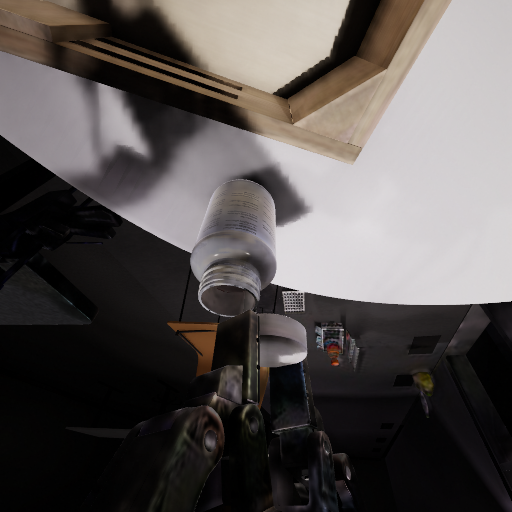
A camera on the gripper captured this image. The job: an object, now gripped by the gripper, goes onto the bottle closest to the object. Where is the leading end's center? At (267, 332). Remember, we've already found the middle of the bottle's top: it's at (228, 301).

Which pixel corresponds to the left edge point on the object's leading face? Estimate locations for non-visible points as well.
(230, 329)

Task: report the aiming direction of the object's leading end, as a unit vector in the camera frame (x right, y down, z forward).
[0.06, -0.71, 0.70]

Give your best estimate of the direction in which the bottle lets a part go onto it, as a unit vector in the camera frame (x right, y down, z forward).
[0.05, -0.71, 0.70]

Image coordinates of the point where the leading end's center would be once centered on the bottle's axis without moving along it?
(224, 327)

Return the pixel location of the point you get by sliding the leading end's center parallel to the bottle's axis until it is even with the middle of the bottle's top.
(268, 306)

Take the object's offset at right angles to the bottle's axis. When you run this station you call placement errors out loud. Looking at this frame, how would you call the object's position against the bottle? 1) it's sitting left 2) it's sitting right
2

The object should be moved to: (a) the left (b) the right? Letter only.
a

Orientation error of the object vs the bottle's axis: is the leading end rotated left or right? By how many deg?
right, 1 deg

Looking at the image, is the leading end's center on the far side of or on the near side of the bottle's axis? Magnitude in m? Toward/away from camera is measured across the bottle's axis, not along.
far side, 0.0018 m

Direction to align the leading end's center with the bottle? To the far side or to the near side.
near side

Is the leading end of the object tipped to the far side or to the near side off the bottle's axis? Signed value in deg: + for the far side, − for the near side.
0

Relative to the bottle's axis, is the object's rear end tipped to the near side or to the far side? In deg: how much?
0 deg

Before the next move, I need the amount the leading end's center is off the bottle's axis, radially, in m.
0.0232 m
